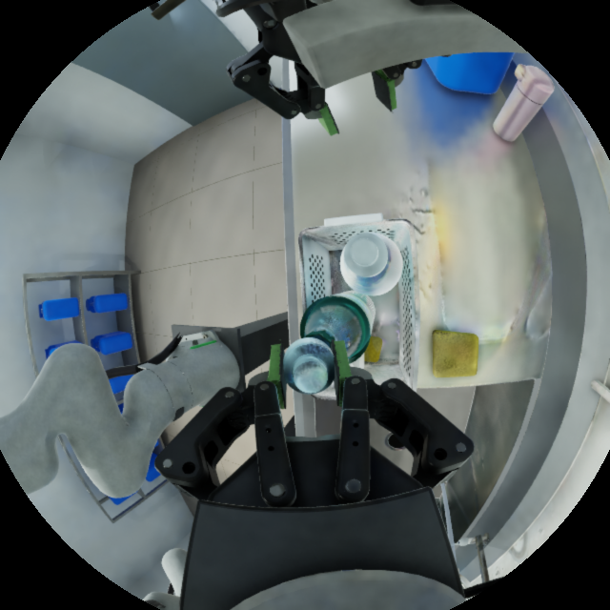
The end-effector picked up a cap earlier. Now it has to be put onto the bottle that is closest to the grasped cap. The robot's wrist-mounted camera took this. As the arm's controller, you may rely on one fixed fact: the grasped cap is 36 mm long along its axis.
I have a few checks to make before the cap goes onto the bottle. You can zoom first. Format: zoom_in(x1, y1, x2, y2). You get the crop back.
zoom_in(230, 290, 360, 420)
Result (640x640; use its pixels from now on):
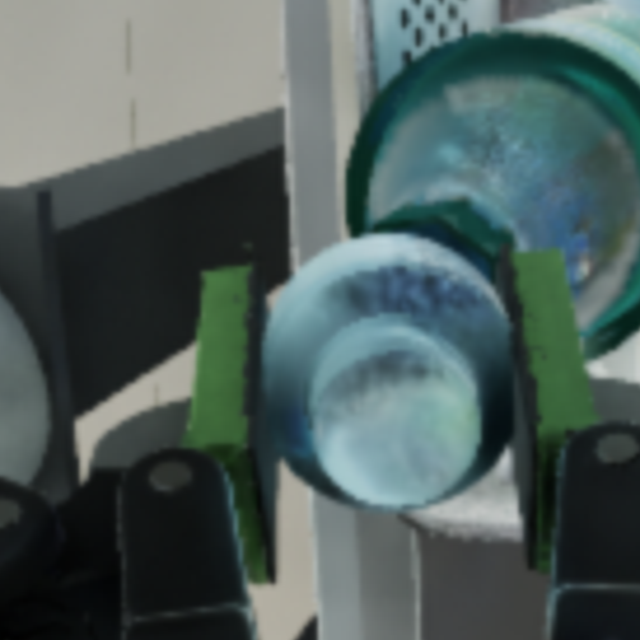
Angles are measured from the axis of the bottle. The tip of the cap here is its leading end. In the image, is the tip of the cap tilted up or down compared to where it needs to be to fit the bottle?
down
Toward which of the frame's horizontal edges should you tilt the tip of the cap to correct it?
Toward the top edge
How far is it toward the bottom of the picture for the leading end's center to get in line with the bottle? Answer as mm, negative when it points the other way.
0.7
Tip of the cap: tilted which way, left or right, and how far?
20° to the left
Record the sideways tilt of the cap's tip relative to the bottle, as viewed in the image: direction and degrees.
Left, 20°
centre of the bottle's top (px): (421, 298)
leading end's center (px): (387, 352)
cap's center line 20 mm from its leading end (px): (392, 393)
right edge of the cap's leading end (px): (508, 354)
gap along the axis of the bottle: 28.8 mm
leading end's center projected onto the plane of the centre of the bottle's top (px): (441, 296)
